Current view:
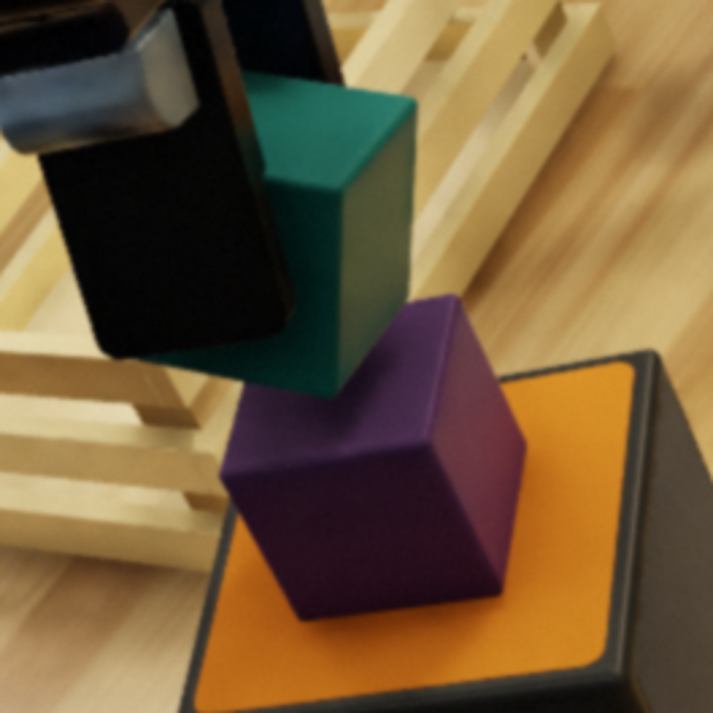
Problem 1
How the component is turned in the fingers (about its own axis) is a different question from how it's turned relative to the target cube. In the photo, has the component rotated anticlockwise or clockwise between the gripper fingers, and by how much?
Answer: It has rotated 7° clockwise between the fingers.

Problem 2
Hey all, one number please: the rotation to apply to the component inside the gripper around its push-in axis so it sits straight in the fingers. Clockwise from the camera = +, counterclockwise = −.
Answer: -7°

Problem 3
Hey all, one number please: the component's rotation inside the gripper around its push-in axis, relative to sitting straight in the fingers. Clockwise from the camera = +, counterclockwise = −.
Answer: 7°

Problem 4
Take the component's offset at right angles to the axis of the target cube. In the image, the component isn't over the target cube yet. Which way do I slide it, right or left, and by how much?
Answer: Right, 4.4 mm

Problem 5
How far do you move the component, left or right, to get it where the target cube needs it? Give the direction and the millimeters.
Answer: 4.4 mm right

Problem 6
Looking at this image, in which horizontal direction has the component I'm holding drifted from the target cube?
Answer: To the left.

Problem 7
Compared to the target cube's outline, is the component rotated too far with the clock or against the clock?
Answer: with

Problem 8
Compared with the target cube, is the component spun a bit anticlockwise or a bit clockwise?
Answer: clockwise

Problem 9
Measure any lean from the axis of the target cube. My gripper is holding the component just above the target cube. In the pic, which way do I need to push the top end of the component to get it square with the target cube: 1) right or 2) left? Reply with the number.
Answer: 2

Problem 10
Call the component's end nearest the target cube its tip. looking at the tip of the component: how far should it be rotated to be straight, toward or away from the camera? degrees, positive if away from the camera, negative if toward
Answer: +4°
